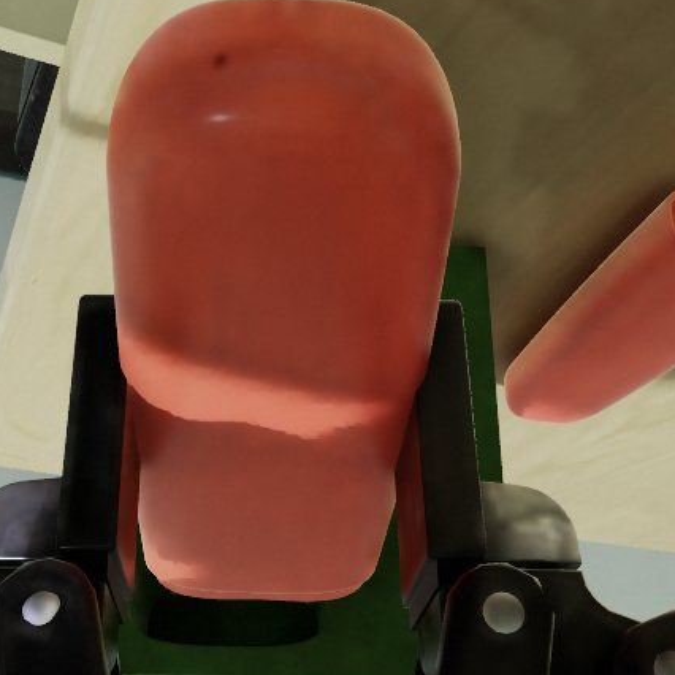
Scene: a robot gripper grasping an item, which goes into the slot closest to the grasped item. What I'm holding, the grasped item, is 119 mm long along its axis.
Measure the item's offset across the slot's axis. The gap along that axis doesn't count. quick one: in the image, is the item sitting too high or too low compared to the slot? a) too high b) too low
a

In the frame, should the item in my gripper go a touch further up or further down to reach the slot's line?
down

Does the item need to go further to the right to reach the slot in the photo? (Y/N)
N

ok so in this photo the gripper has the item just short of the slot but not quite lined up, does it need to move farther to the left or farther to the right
farther to the left

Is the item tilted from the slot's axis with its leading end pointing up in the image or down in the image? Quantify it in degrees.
Down, 9°

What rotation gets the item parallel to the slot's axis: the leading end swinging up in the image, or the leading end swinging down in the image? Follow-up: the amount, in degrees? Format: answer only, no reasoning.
Up, 9°

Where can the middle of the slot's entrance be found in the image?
(228, 598)

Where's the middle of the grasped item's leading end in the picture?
(260, 556)

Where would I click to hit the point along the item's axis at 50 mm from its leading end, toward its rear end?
(267, 420)

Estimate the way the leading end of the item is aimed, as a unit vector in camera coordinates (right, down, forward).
[-0.01, 0.53, 0.85]

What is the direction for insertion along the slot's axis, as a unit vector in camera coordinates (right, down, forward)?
[0.01, 0.39, 0.92]

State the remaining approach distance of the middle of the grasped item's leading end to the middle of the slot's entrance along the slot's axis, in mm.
Unclear when looking along the axis: probably 26 to 49 mm. A side view would settle it.

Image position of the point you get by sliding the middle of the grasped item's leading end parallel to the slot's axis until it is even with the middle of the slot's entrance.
(260, 591)

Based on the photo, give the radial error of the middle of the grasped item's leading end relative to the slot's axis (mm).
7.2 mm
